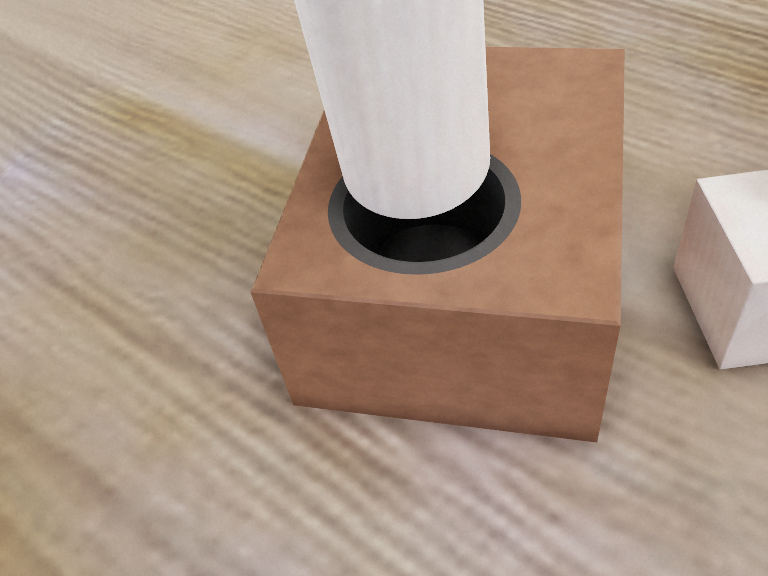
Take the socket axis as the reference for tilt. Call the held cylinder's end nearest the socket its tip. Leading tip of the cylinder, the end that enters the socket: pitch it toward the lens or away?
Toward the lens

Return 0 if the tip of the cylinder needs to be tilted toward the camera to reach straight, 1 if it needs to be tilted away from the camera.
0

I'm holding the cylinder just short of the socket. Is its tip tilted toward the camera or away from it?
Away from the camera.

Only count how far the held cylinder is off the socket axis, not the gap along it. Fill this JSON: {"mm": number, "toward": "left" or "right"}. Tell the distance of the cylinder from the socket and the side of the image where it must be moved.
{"mm": 0.7, "toward": "right"}

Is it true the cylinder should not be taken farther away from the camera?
Yes

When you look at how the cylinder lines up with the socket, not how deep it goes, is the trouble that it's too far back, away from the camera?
Yes

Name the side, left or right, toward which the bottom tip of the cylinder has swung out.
right

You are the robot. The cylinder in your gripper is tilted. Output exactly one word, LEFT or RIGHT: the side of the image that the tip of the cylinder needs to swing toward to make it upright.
LEFT
